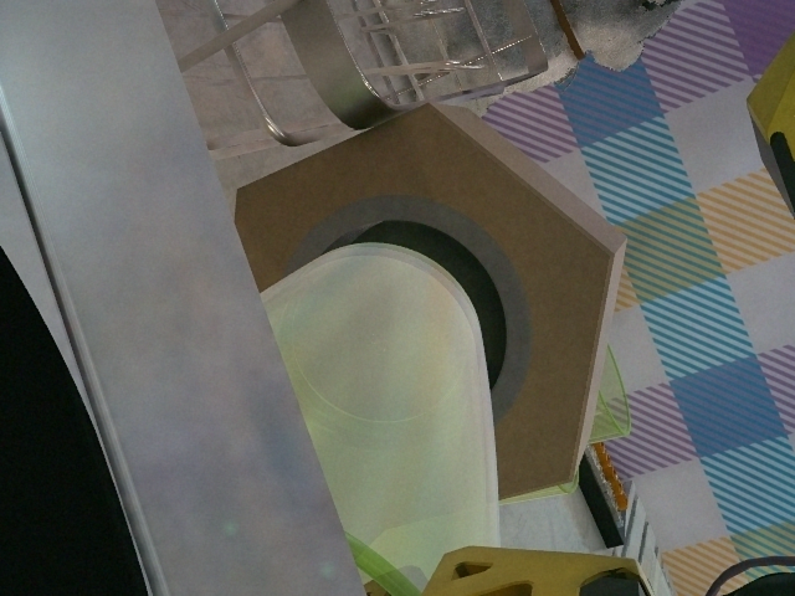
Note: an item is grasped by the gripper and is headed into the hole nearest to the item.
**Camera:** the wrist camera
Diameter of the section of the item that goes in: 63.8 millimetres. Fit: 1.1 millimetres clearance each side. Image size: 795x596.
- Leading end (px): [379, 340]
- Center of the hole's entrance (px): [398, 330]
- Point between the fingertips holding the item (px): [452, 589]
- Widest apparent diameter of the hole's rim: 220 px
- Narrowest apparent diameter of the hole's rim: 203 px
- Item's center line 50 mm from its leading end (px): [338, 425]
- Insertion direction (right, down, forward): [0.32, -0.17, 0.93]
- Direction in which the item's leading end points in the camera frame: [0.17, -0.34, 0.92]
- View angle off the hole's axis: 22°
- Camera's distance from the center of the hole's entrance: 26.1 cm
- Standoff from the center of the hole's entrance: 16.5 mm
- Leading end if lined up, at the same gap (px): [379, 342]
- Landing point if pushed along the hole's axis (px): [398, 328]
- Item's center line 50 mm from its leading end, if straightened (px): [303, 387]

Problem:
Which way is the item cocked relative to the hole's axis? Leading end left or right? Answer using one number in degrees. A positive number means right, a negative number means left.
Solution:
-9

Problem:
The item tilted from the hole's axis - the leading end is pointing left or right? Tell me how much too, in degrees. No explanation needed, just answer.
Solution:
Left, 9°

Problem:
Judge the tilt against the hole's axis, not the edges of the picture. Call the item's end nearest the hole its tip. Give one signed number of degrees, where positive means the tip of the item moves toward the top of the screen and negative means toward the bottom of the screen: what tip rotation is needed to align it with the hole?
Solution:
-10

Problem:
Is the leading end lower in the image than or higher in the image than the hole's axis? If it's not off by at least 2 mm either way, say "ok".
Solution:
ok

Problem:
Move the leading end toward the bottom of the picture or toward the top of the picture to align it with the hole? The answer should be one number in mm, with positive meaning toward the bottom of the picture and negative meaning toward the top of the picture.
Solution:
0.5
